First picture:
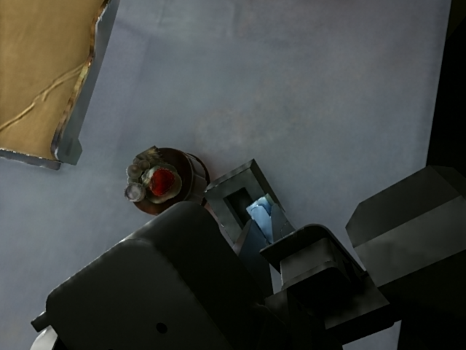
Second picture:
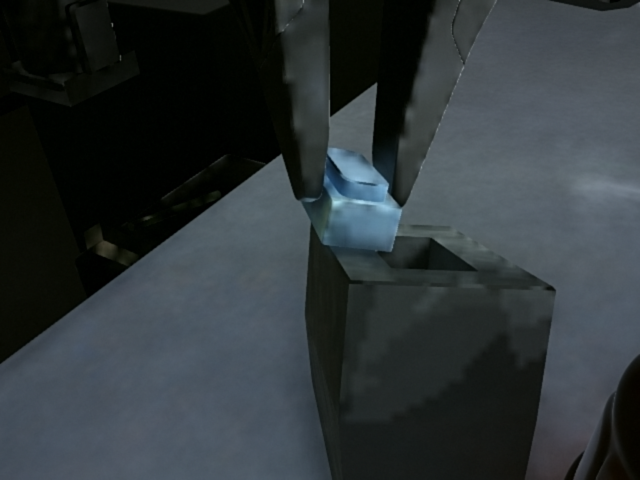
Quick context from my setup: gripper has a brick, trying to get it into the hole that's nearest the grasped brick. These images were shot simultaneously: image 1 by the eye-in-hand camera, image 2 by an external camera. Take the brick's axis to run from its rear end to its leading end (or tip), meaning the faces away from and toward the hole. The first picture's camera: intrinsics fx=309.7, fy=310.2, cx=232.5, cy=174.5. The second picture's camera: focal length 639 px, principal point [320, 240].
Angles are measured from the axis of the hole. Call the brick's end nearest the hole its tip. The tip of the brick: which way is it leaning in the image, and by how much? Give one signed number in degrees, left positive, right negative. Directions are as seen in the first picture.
-12°

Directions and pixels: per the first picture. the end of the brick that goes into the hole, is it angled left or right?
right

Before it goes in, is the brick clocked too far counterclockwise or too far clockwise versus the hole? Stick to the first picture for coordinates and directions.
counterclockwise

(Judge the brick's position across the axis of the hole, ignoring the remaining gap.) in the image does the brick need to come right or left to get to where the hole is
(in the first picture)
left

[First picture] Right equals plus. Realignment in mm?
-18.5 mm

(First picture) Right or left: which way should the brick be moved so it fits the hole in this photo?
left

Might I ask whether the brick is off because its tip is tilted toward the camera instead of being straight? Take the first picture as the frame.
No

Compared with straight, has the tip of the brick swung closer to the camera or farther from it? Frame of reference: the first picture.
farther

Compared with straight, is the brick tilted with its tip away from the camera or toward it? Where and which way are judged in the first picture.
It's tilted with its tip away from the camera.
